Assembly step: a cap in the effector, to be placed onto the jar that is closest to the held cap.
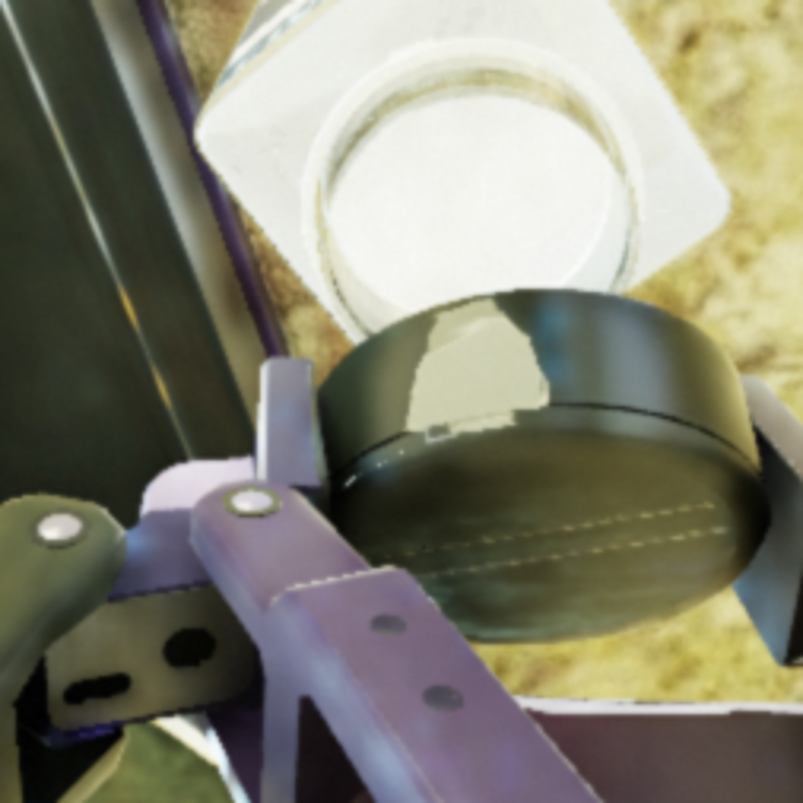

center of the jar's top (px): (477, 245)
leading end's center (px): (520, 421)
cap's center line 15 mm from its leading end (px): (531, 523)
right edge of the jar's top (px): (641, 211)
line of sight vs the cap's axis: 56.5°
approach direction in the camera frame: [0.06, -0.43, 0.90]
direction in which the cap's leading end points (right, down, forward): [0.02, -0.80, 0.61]
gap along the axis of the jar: 35 mm
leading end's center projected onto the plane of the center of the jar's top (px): (498, 311)
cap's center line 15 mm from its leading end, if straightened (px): (533, 482)
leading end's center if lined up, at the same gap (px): (497, 344)
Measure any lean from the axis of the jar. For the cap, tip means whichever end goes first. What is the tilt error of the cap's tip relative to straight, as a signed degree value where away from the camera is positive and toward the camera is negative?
-27.1°
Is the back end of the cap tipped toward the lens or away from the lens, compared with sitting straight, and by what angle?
Away from the lens, 27.1°
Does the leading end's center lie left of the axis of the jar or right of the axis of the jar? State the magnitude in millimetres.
right, 1 mm
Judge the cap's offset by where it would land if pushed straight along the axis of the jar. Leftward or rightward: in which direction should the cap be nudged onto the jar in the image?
Leftward
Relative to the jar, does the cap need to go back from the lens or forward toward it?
Forward toward the lens, 11 mm.
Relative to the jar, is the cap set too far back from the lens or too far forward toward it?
Too far back from the lens, 11 mm.
